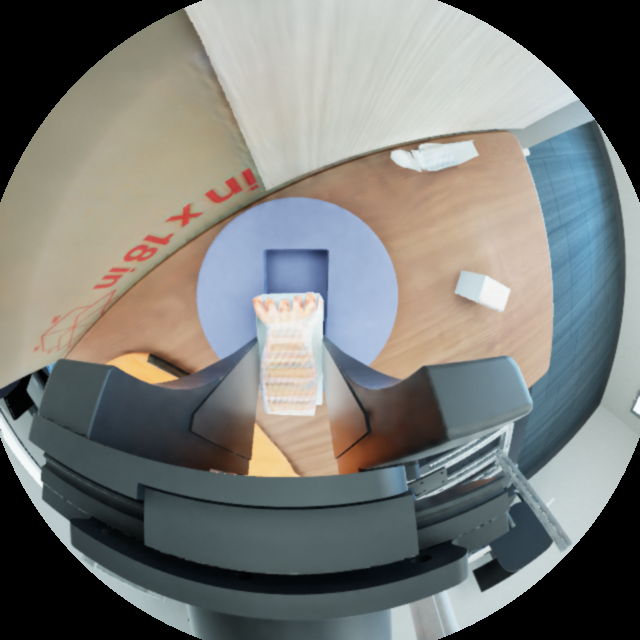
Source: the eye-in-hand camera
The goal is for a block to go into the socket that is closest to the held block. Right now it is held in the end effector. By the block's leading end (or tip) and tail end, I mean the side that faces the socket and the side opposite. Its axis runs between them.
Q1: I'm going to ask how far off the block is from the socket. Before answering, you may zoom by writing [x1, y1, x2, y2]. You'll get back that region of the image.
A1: [170, 220, 470, 520]
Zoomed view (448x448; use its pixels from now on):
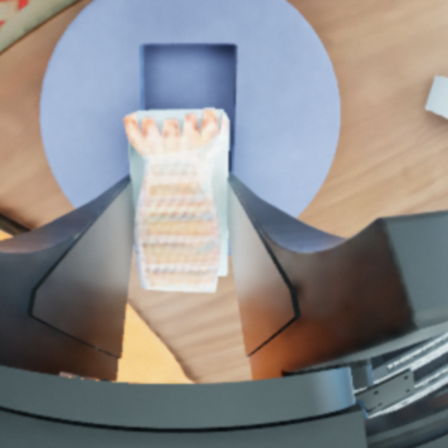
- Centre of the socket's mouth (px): (188, 127)
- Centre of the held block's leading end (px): (181, 185)
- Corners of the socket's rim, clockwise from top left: (139, 44), (237, 44), (232, 203), (145, 203)
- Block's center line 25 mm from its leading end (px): (180, 209)
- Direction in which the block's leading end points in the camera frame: [-0.08, -0.25, 0.96]
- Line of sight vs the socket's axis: 14°
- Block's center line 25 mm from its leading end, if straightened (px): (179, 212)
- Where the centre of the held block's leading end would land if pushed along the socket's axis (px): (182, 183)
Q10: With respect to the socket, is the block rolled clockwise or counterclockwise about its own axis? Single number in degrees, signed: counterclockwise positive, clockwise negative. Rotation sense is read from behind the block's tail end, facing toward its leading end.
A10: +1
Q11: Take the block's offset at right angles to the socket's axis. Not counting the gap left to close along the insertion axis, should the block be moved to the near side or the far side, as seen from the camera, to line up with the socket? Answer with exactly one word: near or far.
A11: near
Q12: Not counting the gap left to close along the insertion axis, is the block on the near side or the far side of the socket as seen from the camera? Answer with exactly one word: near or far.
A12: far
